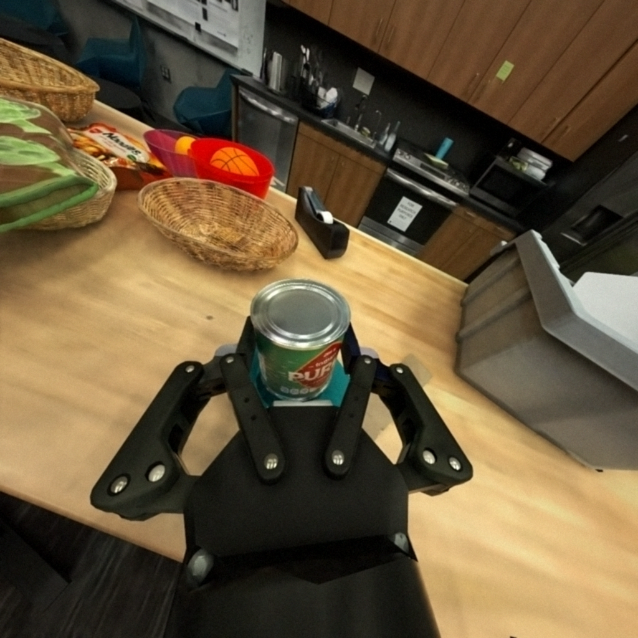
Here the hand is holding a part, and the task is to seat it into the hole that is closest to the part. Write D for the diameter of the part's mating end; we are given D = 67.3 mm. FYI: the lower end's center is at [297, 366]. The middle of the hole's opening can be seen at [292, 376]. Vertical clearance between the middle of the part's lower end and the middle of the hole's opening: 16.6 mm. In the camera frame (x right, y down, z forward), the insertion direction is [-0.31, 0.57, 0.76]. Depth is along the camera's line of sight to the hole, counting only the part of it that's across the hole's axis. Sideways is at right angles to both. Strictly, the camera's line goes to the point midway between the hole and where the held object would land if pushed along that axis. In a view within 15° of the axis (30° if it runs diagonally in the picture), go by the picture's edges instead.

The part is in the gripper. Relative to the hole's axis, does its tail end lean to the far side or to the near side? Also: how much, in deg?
far side, 2°
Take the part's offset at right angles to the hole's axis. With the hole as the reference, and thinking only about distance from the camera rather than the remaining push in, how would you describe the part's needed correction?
Closer to the camera
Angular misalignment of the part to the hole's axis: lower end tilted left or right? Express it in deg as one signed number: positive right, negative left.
13
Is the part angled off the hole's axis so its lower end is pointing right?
yes
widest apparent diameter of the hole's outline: 70 px
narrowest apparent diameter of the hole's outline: 67 px
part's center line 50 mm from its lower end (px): [300, 331]
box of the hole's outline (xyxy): [256, 345, 324, 413]
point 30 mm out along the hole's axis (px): [299, 364]
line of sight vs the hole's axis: 23°
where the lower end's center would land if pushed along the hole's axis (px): [293, 372]
